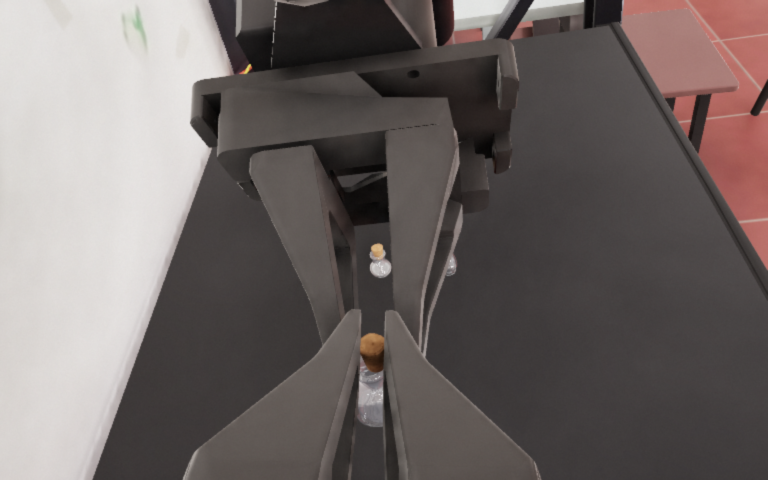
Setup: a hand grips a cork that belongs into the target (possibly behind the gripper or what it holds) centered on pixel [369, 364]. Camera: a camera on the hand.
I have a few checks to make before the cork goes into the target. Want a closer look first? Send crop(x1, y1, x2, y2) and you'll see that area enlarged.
crop(320, 320, 420, 420)
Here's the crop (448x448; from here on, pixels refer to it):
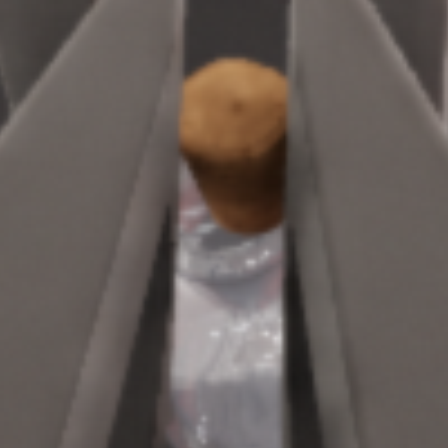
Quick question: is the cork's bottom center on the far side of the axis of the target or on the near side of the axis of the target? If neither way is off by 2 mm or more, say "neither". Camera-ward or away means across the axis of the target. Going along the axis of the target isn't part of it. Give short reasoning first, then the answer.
Bottom at (255, 206), target at (223, 199)
Gap along the axis ≈ 1.9 mm
Pushed straight in, it lands at (260, 224)
Its miss has a component of 34.1 px to the near side
Scale that way ≈ 13.17 px/mm
Offset = 34.1 / 13.17 = 2.6 mm
Answer: Near side
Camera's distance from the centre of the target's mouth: 18.0 cm
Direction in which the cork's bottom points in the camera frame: [0.15, 0.73, 0.67]
